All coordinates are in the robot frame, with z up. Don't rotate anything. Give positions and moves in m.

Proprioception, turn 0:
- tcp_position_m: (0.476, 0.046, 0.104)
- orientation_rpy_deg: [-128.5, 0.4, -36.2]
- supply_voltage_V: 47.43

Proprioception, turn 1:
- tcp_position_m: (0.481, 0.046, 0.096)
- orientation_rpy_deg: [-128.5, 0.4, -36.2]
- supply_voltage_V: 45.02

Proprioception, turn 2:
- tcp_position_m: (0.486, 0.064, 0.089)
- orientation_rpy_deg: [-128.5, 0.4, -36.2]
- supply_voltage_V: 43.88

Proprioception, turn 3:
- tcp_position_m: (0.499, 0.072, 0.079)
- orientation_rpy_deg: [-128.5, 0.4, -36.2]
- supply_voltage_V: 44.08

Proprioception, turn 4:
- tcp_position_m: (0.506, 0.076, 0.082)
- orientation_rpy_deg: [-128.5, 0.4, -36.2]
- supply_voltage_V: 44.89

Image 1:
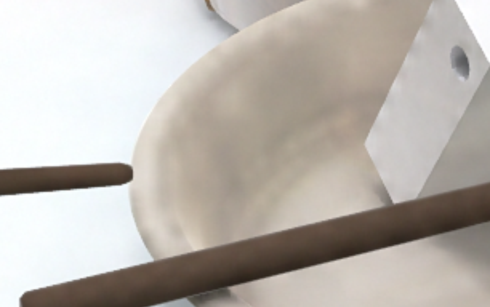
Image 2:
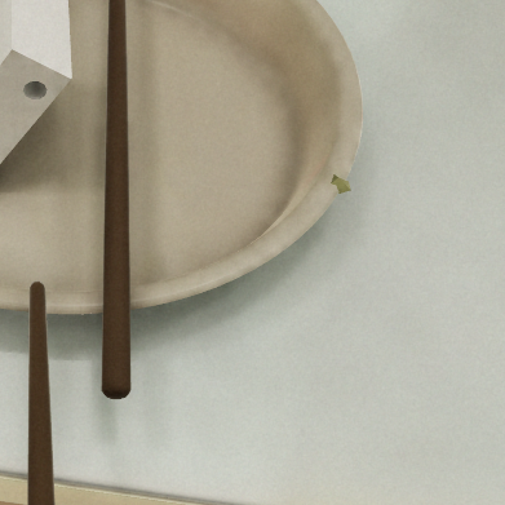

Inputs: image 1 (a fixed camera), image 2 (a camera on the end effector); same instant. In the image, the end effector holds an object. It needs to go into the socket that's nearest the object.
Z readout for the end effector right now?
0.082 m

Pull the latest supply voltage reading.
44.89 V

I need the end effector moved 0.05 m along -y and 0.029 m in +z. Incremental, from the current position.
(0.000, -0.050, 0.029)
